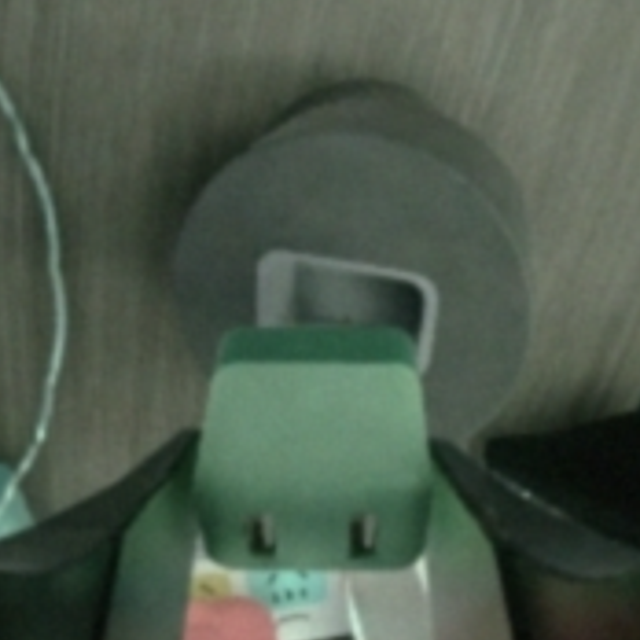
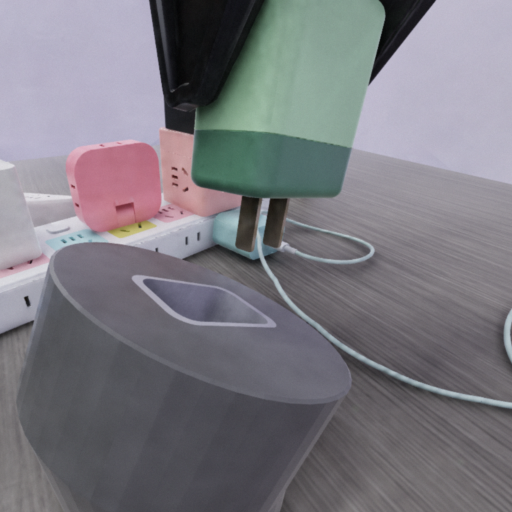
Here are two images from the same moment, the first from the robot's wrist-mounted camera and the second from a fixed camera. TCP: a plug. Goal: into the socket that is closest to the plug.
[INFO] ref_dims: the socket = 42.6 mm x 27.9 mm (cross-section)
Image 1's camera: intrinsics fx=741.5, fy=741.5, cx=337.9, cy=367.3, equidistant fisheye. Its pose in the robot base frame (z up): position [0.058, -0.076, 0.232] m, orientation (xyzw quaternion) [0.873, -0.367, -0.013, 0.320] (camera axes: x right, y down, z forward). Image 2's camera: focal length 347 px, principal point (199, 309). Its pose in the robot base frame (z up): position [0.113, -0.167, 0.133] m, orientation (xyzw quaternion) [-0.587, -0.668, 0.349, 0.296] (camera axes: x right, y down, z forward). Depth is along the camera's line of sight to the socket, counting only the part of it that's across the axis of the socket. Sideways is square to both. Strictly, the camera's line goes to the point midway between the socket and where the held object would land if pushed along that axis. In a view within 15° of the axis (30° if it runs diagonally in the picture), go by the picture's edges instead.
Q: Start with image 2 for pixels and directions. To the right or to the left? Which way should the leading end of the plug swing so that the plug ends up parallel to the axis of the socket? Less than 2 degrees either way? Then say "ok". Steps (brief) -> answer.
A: Leading end at (258, 248)
50 mm back along its center line: (292, 45)
If it were straight, that would be at (341, 66)
The difference has a component of 52.7 px to the left
At about 4.03 px/mm, that's 52.7 / 4.03 = 13.1 mm
Its tail end leans asin(13.1 / 50) = 15° that way, so its leading end points to the right
=> left

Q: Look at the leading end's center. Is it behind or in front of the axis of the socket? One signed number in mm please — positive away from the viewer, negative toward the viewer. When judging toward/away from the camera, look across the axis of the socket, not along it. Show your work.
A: Image 2: leading end at (258, 248), socket at (208, 301)
Image 1: leading end at (319, 326), socket at (343, 316)
Let g be the gap along the axis, d the offset away from image 2's camera, and s the offset to the right in image 2
s ≈ 7.4 mm
In image 2 it looks 20.7 mm out along the axis: 0.96 g + 0.29 d - 0.01 s = 20.7
In image 1 it looks 4.8 mm out along the axis: 0.52 g + 0.75 d - 0.41 s = 4.8
Solving: g = 23.4 mm, d = -5.8 mm
=> -5.8

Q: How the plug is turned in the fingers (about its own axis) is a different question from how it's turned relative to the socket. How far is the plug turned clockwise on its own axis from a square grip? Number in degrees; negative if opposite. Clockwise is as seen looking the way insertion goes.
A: -1

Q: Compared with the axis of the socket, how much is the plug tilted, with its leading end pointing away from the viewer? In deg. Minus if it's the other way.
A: 7

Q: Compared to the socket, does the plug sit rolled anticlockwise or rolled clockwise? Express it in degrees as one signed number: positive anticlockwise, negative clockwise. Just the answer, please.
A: 3

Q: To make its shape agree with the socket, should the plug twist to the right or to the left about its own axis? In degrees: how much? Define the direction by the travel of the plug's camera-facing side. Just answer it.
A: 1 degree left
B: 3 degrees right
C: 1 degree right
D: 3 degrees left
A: D

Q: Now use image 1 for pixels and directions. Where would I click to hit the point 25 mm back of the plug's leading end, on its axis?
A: (316, 398)

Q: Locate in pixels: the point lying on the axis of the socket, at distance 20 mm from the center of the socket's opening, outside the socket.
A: (322, 353)

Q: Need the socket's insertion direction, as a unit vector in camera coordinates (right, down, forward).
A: [0.26, -0.51, 0.82]

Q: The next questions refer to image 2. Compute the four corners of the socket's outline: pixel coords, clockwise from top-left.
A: (135, 276), (224, 289), (274, 324), (184, 320)

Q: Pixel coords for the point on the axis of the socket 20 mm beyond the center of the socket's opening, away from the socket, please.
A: (232, 246)

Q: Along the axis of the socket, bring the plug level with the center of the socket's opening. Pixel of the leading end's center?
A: (227, 315)

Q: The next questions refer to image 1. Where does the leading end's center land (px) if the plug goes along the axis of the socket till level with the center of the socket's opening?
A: (344, 284)
